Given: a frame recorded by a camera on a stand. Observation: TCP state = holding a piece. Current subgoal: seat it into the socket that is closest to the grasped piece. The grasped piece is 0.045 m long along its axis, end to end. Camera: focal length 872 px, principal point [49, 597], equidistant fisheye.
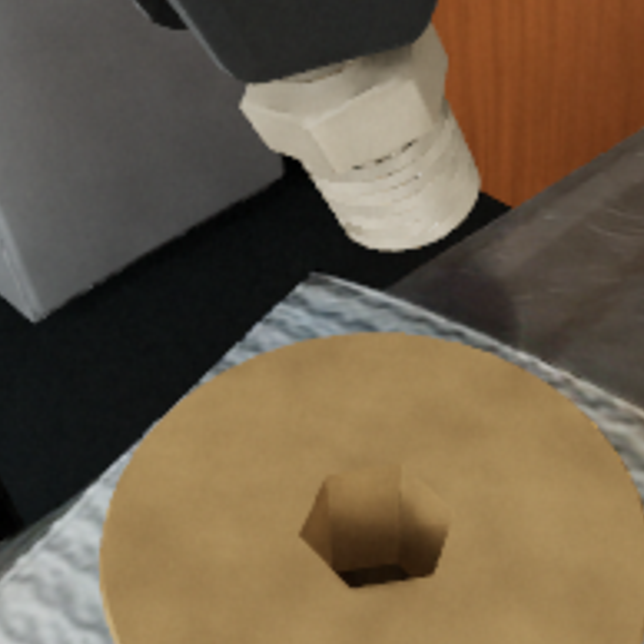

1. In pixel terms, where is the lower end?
[410, 198]
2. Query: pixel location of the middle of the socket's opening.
[377, 523]
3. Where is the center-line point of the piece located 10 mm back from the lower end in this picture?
[366, 116]
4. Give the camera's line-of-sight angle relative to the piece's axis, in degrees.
48.2
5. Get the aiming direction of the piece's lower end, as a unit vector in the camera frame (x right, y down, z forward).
[0.62, 0.35, 0.71]
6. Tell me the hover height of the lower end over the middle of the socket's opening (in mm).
34
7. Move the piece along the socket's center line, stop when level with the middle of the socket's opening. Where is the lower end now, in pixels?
[410, 449]
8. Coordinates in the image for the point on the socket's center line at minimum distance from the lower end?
[372, 271]
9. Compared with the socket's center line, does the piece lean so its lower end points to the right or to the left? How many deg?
18.9 deg right
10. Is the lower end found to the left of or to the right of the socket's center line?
right
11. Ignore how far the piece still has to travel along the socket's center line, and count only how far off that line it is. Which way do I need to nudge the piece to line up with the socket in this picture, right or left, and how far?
Left, 4 mm
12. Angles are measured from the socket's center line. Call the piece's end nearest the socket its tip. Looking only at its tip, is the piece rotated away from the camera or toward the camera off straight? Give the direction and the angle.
Away from the camera, 11.3°
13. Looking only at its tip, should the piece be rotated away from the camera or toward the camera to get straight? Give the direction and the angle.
Toward the camera, 11.3°
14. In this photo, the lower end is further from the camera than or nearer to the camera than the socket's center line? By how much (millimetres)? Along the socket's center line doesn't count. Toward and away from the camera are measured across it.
11 mm further
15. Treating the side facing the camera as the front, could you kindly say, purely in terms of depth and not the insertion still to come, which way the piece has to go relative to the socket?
Toward the front
